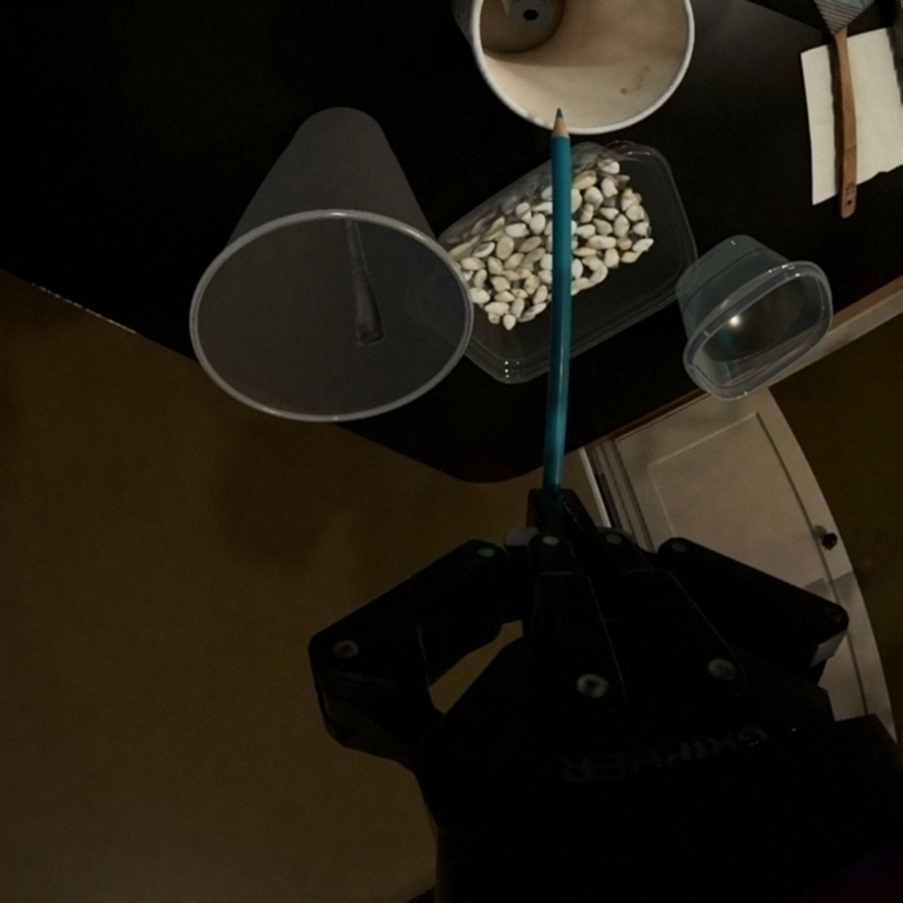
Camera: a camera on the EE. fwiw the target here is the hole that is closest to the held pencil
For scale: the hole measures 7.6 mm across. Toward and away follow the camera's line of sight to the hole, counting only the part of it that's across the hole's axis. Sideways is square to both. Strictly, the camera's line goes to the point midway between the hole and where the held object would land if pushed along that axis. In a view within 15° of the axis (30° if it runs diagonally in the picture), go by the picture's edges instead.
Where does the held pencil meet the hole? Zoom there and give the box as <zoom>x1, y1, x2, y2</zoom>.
<zoom>430, 0, 690, 260</zoom>
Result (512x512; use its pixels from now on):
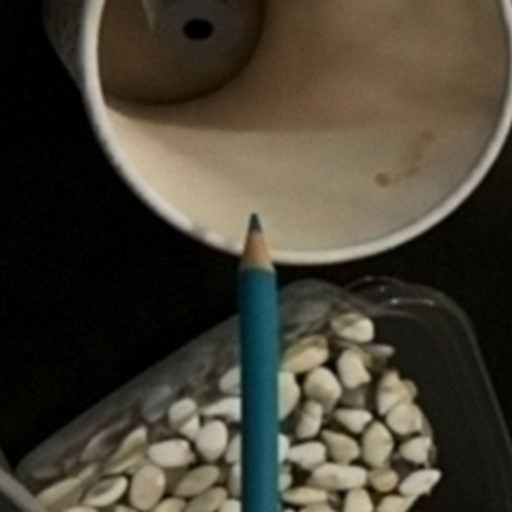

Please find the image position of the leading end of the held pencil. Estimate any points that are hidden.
(254, 213)

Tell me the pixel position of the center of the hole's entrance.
(198, 29)

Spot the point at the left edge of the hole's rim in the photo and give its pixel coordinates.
(182, 32)

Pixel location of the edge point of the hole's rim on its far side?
(201, 40)

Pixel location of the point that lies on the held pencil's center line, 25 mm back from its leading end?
(258, 324)

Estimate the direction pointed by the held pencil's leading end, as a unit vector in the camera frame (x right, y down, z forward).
[0.03, -0.98, -0.21]

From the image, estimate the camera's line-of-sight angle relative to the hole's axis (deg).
38

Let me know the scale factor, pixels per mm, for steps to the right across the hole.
4.2

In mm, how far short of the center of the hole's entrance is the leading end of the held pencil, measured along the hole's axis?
74.7 mm

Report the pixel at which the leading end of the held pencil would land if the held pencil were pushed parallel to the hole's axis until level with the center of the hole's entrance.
(187, 2)

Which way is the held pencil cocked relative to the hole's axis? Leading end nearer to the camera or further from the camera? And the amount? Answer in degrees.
9° nearer

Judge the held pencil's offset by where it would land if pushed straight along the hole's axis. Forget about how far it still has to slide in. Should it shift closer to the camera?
No

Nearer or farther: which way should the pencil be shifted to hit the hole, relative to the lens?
Farther

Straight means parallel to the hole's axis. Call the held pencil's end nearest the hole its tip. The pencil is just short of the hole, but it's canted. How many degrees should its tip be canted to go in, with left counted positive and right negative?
+10°

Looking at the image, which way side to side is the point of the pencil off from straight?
Right
